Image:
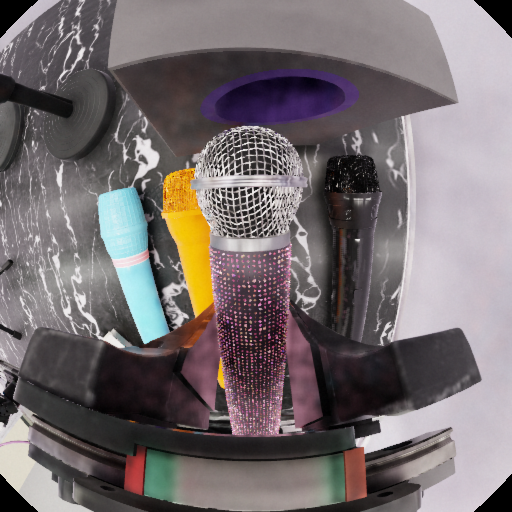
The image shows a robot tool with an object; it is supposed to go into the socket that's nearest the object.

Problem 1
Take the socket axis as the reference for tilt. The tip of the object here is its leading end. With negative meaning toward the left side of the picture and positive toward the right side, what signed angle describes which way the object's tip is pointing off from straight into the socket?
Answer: +6°
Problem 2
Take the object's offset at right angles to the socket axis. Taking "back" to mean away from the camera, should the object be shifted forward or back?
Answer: forward
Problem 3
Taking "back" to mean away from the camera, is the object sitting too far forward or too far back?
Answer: too far back
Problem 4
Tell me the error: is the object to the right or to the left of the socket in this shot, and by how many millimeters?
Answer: To the left, 15 millimeters
